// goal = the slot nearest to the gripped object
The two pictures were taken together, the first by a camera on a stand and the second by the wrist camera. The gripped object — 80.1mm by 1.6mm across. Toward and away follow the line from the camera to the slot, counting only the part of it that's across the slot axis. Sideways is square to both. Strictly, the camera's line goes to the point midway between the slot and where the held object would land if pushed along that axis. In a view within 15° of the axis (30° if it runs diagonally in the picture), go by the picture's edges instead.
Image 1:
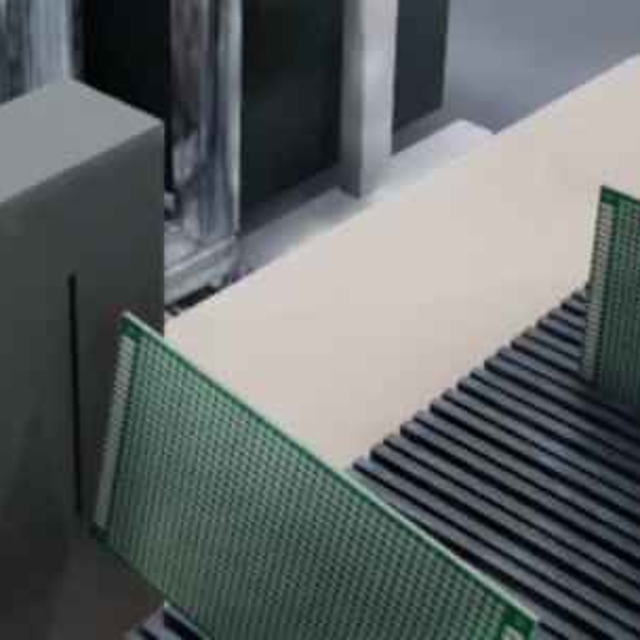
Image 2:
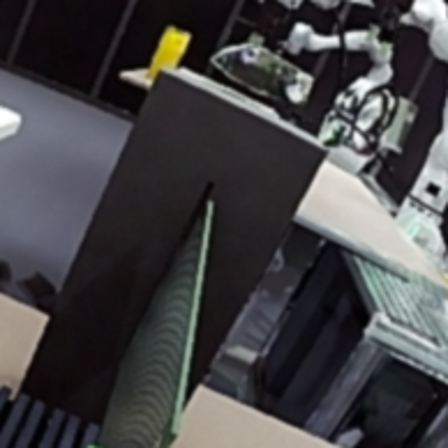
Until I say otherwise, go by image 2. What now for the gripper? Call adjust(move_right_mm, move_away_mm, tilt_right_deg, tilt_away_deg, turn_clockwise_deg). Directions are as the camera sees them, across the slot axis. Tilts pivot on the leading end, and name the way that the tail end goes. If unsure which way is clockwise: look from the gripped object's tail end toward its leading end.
adjust(0.1, -1.9, 1, -10, -1)
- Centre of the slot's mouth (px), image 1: (75, 402)
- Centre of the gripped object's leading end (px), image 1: (106, 427)
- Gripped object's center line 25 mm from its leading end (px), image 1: (176, 483)
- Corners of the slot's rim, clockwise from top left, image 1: (68, 277), (75, 273), (82, 518), (75, 522)
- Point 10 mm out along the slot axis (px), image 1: (101, 419)
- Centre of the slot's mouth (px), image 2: (167, 270)
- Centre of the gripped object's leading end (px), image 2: (164, 285)
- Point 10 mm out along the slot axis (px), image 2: (166, 279)
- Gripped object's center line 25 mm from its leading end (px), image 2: (156, 320)
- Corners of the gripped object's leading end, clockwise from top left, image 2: (209, 200), (213, 202), (126, 357), (122, 356)
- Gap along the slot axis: 11.4 mm
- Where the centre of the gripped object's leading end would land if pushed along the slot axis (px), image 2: (166, 275)
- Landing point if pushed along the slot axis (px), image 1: (76, 407)
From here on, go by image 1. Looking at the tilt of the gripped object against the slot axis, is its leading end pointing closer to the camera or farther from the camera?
Closer
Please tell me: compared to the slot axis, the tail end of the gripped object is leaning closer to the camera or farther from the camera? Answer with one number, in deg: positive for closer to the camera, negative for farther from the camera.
-8
